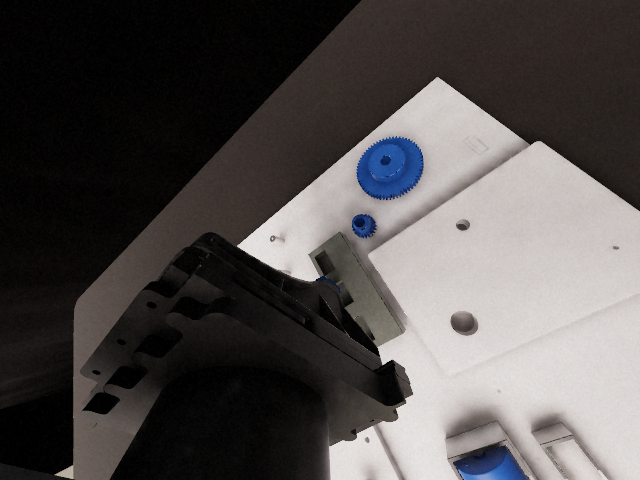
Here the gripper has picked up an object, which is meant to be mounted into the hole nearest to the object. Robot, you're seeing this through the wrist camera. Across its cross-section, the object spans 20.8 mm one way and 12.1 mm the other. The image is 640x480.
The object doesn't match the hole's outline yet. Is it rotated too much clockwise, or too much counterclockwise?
It's rotated too much counterclockwise.
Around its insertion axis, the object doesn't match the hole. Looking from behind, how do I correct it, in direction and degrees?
Clockwise by 14°
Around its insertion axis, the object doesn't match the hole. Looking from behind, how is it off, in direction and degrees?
Counter-clockwise by 14°
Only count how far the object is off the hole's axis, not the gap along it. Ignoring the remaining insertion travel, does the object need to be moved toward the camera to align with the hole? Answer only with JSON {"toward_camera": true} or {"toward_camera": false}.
{"toward_camera": true}
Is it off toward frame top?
Yes
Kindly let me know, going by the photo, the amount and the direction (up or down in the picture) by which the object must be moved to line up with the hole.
Down, 7.4 mm
